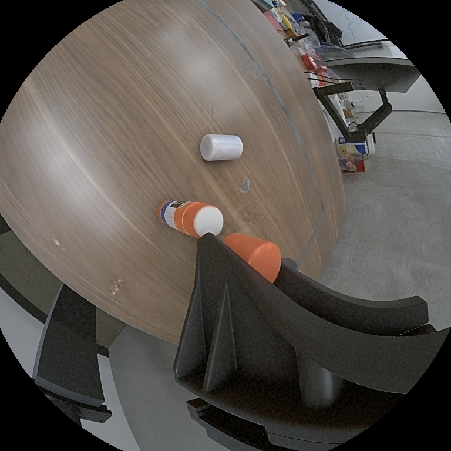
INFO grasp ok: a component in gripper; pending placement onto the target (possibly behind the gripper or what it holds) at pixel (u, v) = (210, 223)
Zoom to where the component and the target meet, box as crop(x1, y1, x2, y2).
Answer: crop(170, 180, 300, 310)
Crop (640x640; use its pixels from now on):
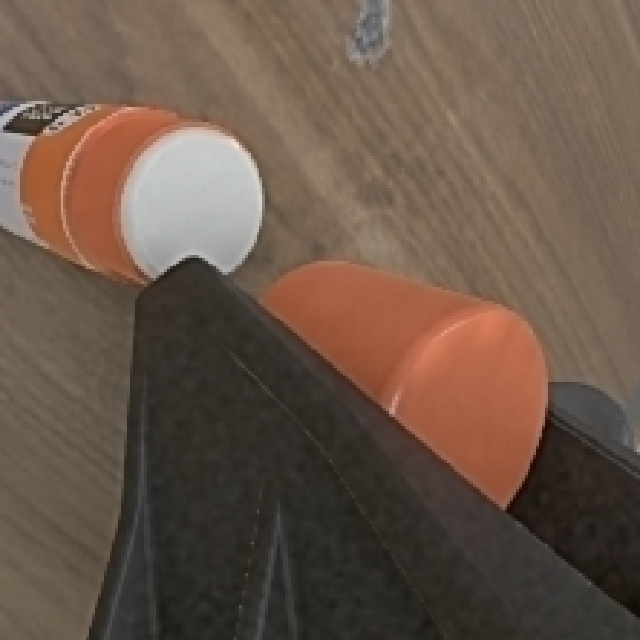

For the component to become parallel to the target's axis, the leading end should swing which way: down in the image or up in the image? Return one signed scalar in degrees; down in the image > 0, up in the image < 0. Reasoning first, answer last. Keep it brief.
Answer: Leading end at (316, 373)
20 mm back along its center line: (441, 428)
If it were straight, that would be at (442, 427)
The difference has a component of 1.0 px down in the image
At about 9.87 px/mm, that's 1.0 / 9.87 = 0.1 mm
Its tail end leans asin(0.1 / 20) = 0° that way
=> 0

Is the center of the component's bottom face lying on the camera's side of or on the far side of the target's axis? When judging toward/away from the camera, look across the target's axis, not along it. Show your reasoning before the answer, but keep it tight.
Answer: Leading end at (316, 373), target at (201, 211)
Gap along the axis ≈ 26.1 mm
Pushed straight on, it lands at (199, 321)
Its miss has a component of 34.9 px away from the camera
Scale that way ≈ 5.93 px/mm
Offset = 34.9 / 5.93 = 5.9 mm
=> far side

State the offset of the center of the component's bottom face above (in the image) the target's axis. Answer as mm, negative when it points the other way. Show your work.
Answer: Leading end at (316, 373), target at (201, 211)
Gap along the axis ≈ 26.1 mm
Pushed straight on, it lands at (199, 321)
Its miss has a component of 104.6 px down in the image
Scale that way ≈ 7.16 px/mm
Offset = 104.6 / 7.16 = 14.6 mm
=> -14.6

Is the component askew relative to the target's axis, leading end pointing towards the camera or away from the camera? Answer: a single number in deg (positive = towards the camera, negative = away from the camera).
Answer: 0
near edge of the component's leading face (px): (227, 348)
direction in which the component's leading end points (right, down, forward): [-0.59, -0.15, 0.79]
